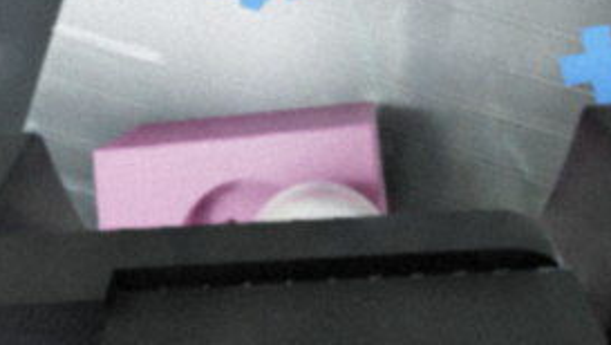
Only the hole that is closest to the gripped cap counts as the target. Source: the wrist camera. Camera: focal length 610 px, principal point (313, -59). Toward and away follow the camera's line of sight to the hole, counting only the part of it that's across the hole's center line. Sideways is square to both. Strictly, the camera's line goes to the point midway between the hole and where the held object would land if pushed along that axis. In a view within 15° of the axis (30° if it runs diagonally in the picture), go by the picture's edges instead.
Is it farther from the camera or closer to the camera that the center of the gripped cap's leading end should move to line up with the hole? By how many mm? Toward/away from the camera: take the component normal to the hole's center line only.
farther, 8.0 mm
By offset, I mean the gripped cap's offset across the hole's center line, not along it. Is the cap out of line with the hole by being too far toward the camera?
Yes
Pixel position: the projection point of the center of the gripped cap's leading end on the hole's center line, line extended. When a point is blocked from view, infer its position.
(247, 268)
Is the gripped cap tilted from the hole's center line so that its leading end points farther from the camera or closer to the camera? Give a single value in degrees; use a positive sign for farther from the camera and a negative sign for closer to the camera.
12
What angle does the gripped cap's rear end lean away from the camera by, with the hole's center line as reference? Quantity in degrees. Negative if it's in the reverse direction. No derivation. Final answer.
-12
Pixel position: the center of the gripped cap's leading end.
(319, 265)
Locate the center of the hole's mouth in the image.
(251, 260)
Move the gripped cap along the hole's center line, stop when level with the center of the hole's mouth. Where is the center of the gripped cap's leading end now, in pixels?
(321, 257)
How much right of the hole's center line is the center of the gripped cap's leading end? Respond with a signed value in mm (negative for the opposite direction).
17.1
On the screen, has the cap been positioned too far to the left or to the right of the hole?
It has been positioned too far to the right.
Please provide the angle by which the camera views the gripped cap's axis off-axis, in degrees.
13°
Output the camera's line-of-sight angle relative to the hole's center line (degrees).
25°
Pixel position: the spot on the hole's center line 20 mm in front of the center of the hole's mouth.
(234, 296)
